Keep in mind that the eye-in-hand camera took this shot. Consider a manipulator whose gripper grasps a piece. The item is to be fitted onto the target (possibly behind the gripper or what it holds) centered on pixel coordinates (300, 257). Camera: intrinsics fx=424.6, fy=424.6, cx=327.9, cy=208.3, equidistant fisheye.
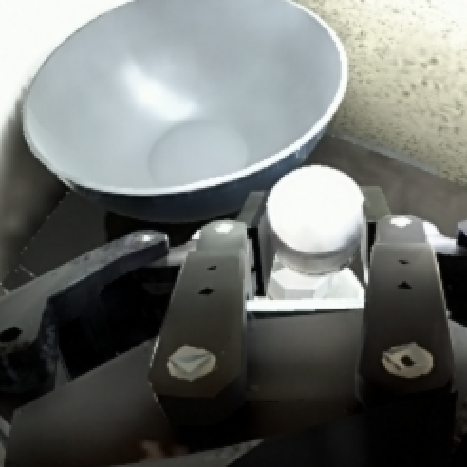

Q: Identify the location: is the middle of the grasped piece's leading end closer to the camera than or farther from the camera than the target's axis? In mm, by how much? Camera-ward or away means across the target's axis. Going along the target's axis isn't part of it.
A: farther, 5.5 mm
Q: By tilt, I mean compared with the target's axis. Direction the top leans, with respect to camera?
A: Toward the camera.
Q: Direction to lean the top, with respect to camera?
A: Away from the camera.
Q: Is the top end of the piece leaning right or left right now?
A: Left
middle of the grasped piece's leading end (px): (317,233)
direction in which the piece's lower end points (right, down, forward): [0.01, 0.36, 0.93]
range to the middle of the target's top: 15.0 cm
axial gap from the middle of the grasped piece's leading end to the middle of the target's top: 8.4 mm
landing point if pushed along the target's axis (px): (315,245)
